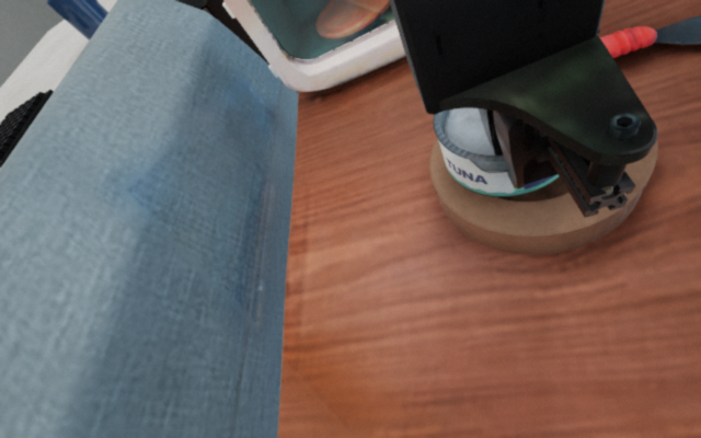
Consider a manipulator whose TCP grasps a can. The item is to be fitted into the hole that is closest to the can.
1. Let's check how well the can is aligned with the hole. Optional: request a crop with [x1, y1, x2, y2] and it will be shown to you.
[400, 20, 690, 310]
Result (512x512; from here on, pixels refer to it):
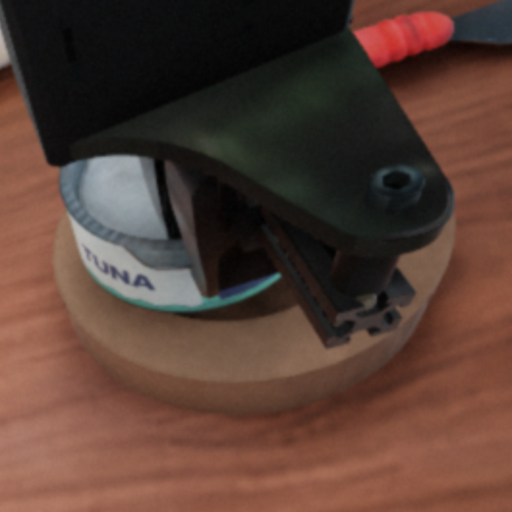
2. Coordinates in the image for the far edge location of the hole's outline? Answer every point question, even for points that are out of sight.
(221, 143)
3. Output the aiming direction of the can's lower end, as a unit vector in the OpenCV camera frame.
[0.41, 0.47, 0.78]
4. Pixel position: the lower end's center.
(186, 225)
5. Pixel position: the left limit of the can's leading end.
(80, 238)
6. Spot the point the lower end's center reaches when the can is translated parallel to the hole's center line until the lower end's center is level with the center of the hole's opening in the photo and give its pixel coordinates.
(187, 229)
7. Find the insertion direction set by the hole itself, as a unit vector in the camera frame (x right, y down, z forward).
[0.41, 0.47, 0.78]
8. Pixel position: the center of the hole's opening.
(225, 225)
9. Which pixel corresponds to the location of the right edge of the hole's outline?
(365, 209)
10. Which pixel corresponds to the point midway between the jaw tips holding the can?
(226, 249)
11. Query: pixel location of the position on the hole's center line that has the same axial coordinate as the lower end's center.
(225, 221)
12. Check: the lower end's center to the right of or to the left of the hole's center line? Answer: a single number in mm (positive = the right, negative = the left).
-10.7
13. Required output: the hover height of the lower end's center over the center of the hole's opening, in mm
1.9
